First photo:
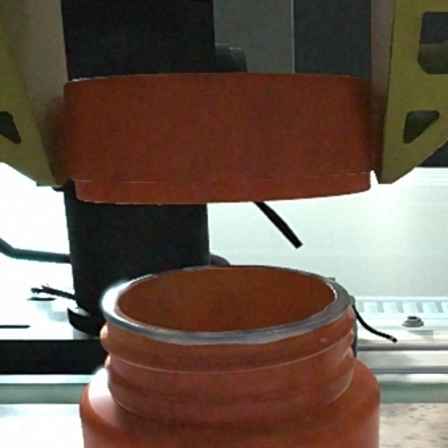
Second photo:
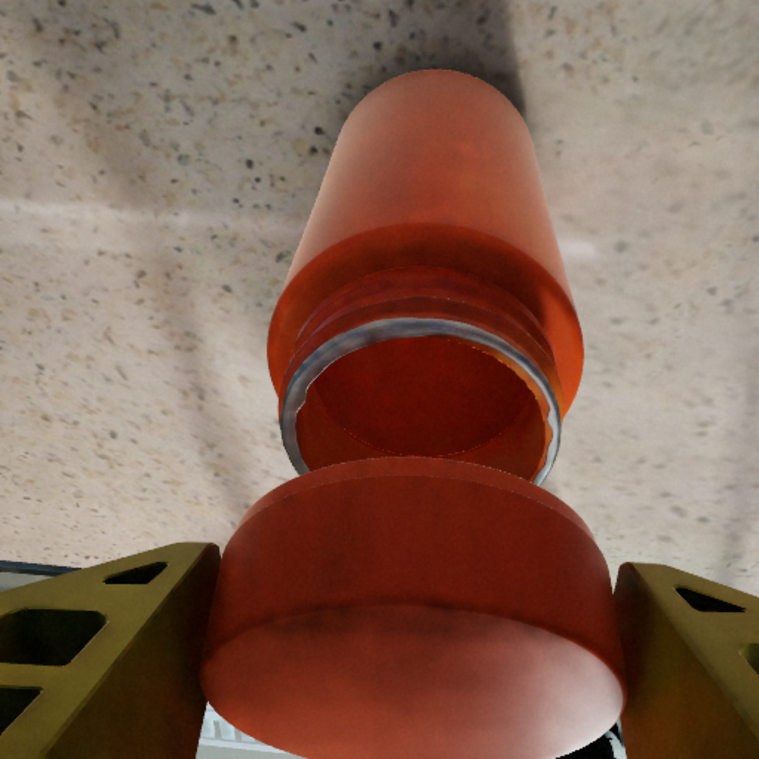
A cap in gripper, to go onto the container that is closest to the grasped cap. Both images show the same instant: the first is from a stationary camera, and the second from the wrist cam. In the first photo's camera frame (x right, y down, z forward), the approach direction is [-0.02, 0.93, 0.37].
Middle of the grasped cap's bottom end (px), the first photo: (228, 192)
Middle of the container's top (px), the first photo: (228, 295)
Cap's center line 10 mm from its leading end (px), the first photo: (224, 132)
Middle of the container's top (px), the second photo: (418, 441)
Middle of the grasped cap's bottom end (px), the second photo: (412, 571)
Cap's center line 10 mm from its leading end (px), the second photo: (411, 641)
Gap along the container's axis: 16 mm
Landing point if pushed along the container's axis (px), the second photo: (417, 489)
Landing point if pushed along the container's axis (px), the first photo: (232, 278)

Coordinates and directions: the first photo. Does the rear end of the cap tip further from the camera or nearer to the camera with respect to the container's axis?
Further

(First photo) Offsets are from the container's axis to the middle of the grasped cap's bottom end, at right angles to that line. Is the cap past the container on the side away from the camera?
Yes

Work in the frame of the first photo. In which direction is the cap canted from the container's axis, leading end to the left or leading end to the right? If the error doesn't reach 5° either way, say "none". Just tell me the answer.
none

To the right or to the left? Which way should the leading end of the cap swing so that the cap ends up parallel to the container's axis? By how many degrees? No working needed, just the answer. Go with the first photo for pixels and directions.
1° left
